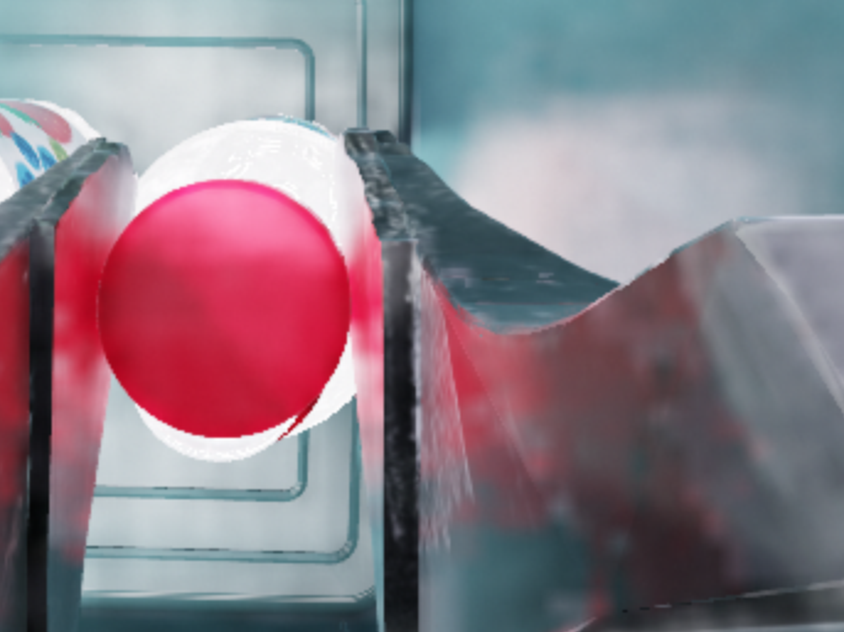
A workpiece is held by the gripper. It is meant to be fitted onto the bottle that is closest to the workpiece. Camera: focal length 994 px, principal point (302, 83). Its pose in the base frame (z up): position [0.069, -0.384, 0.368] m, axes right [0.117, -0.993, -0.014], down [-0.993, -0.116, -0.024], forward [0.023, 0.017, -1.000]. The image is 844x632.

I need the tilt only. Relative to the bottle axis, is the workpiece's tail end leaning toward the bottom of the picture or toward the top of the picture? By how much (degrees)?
5° up

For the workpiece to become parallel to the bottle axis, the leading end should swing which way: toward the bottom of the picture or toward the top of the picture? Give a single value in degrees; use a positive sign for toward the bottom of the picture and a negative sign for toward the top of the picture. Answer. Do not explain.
-5

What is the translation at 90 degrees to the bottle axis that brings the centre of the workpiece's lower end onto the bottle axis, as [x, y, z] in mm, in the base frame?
[-10.9, 0.9, 0.0]

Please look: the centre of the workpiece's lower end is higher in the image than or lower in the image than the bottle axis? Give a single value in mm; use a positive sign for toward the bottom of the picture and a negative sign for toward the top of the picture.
-10.7

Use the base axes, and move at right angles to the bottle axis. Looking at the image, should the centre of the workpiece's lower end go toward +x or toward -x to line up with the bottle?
-x

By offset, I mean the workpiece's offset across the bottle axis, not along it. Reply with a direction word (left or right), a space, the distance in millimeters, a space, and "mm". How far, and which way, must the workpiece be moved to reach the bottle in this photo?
left 2.2 mm

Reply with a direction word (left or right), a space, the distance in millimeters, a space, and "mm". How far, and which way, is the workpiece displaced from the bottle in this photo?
right 2.2 mm

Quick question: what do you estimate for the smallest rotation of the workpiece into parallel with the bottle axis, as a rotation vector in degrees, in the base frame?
[1, -5, 0]

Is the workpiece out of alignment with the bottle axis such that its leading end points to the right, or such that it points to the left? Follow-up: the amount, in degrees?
0°

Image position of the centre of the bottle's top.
(218, 371)

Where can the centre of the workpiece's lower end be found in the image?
(232, 297)

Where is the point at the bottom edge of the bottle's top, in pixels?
(218, 463)

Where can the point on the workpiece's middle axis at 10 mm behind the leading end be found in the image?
(225, 305)

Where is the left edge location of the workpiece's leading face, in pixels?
(113, 296)

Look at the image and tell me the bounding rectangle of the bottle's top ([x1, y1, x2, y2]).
[127, 279, 308, 462]

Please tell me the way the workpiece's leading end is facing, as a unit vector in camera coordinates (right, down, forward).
[0.02, 0.12, 0.99]

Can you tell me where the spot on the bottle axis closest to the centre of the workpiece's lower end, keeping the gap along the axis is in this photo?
(215, 377)

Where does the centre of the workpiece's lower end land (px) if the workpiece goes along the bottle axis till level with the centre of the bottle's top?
(234, 292)

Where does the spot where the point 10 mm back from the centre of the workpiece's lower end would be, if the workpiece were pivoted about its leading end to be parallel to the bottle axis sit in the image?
(225, 312)
